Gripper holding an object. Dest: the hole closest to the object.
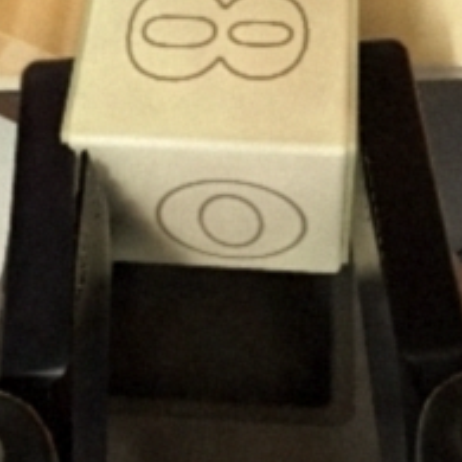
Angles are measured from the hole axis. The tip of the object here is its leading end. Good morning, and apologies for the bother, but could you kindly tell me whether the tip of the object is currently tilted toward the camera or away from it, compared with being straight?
Toward
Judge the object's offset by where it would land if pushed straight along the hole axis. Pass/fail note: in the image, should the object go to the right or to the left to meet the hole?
To the left
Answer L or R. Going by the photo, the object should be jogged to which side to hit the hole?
L
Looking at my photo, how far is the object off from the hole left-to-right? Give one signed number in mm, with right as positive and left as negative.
+2.8 mm
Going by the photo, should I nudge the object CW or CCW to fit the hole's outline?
Nudge it 2° CCW.
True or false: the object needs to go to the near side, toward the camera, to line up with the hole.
True
